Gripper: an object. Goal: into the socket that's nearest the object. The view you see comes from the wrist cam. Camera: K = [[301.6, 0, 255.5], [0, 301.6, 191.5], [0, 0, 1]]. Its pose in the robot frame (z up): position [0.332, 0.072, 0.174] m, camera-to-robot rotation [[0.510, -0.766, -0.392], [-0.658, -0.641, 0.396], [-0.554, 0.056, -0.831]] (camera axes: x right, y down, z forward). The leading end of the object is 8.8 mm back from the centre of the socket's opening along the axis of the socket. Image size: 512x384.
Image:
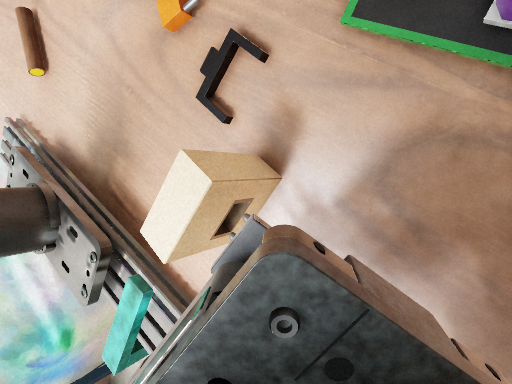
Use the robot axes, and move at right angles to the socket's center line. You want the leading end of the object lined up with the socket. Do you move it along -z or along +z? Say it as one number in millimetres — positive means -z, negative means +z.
8
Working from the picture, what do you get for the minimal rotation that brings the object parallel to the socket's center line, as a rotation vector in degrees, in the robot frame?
[2, 0, -1]
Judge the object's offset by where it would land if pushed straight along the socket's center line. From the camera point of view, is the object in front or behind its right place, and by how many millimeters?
In front, 9 mm
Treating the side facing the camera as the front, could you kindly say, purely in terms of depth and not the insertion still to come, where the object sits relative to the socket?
In front of it
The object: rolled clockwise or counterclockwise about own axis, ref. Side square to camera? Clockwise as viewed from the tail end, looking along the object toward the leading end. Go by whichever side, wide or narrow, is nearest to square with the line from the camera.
Counterclockwise
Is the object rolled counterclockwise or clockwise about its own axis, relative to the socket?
Clockwise
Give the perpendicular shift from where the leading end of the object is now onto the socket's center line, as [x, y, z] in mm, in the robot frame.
[-4.9, 0.0, -7.8]
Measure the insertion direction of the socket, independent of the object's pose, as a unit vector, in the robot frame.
[0.00, 1.00, 0.00]
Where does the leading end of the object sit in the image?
(237, 224)
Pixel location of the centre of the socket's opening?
(232, 218)
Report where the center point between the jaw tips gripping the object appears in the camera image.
(274, 264)
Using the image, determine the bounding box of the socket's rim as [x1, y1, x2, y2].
[213, 201, 250, 236]
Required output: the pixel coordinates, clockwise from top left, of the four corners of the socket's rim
(234, 203), (250, 201), (230, 231), (213, 236)
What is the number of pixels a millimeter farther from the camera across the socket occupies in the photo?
0.6
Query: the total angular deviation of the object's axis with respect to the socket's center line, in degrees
2°
